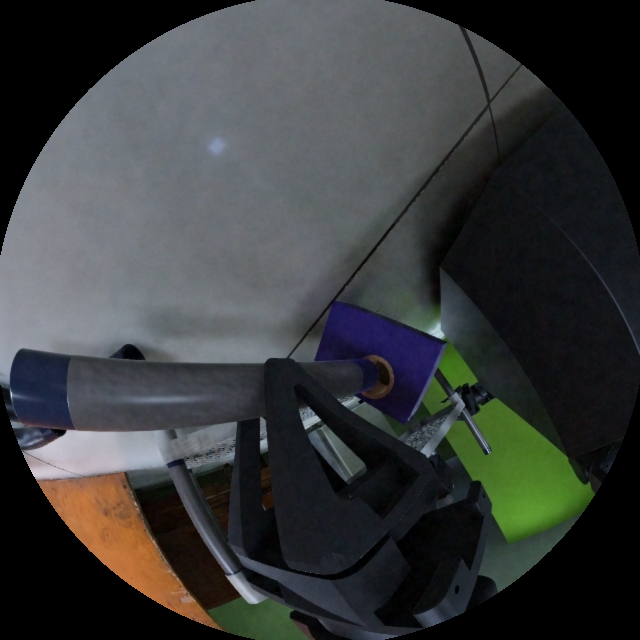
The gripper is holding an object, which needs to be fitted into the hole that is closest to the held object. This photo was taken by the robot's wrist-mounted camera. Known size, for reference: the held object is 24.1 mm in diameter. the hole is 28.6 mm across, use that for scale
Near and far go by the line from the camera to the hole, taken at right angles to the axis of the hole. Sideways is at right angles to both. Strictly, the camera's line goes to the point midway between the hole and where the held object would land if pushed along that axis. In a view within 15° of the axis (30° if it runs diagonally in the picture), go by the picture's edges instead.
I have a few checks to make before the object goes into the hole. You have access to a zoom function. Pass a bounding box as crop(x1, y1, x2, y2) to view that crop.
crop(310, 330, 410, 430)
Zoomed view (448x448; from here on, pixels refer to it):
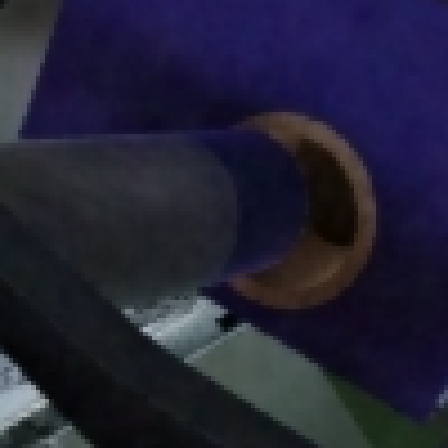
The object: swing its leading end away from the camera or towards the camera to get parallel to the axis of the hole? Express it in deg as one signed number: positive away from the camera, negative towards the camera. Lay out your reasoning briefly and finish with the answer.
Leading end at (243, 200)
30 mm back along its center line: (137, 219)
If it were straight, that would be at (147, 234)
The difference has a component of 4.1 px away from the camera
At about 5.86 px/mm, that's 4.1 / 5.86 = 0.7 mm
Its rear end leans asin(0.7 / 30) = 1° that way, so its leading end points towards the camera
Answer: +1
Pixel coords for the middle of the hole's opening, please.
(281, 212)
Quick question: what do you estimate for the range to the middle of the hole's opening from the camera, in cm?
18.0 cm
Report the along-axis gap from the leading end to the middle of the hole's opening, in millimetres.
12.6
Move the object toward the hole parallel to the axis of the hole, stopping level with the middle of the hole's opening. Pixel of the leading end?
(275, 188)
